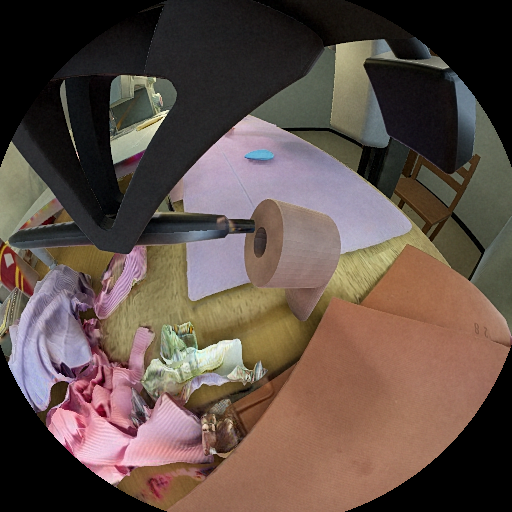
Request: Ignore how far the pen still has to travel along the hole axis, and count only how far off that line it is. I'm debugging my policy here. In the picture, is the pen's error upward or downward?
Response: Upward

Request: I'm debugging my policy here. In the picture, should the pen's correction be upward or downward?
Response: Downward

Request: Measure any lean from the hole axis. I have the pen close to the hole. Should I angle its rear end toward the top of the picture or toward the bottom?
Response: Top

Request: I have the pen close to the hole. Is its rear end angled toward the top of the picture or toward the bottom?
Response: Bottom

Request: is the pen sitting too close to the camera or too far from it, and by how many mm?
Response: too close to the camera, 2.5 mm

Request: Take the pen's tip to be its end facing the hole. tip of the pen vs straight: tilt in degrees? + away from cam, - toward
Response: -7°
